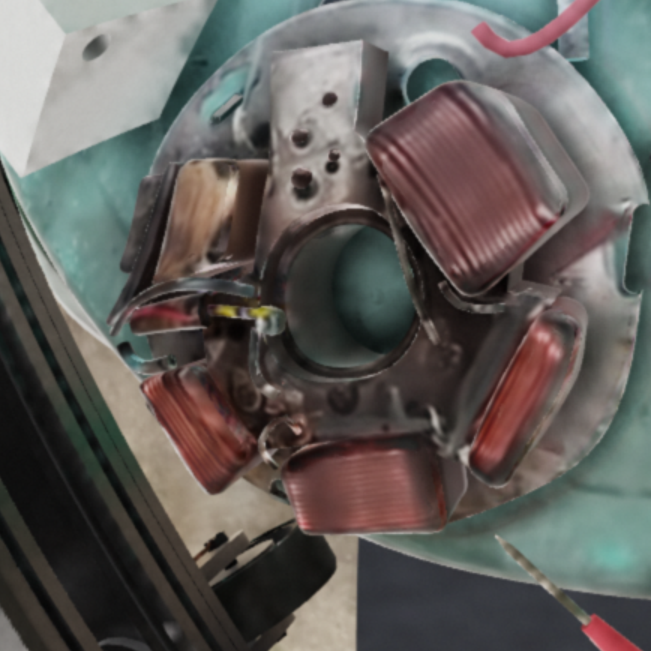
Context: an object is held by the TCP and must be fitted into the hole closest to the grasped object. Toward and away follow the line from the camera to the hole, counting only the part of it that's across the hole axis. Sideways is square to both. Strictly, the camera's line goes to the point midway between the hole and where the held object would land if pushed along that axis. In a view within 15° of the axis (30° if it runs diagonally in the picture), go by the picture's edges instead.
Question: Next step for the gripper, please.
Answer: Tilt the object's rear end 5° left, pivoting on its leading end. Shift the object 2.5 mm right and 6.9 mm away from the camera. Then slide it straight in.
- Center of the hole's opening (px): [96, 47]
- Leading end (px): [493, 533]
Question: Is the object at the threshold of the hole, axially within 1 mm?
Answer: No
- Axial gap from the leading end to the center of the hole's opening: 126.5 mm
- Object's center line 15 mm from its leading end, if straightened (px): [548, 594]
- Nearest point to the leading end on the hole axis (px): [499, 520]
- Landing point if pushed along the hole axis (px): [75, 42]
